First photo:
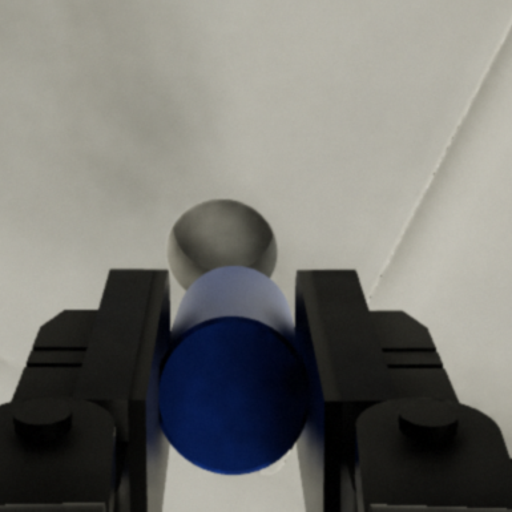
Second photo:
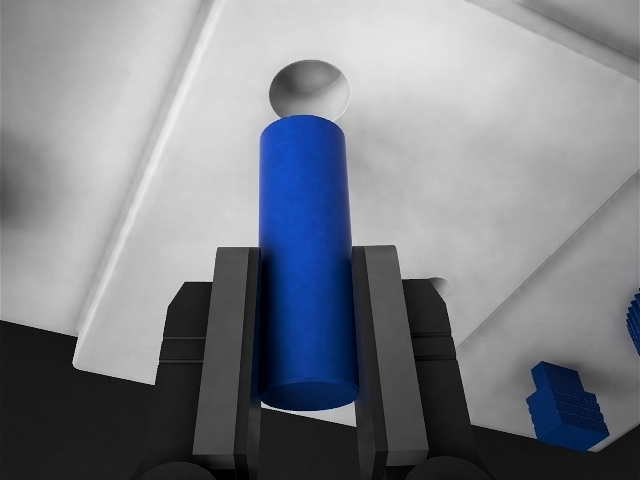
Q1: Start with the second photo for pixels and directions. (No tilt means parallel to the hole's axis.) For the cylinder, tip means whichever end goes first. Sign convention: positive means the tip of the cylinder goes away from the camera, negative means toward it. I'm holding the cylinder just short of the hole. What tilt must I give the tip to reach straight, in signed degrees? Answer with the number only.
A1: 14

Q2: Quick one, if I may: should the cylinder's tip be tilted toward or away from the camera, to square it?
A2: Away

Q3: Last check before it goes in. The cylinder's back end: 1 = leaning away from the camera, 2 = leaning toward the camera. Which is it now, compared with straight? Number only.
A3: 1

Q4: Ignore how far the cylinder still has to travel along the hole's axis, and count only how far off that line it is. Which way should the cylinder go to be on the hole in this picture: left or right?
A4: right

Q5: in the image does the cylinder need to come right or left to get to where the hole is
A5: right

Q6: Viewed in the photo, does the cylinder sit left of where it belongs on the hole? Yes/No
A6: Yes

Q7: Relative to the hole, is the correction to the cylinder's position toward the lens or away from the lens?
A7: Away from the lens
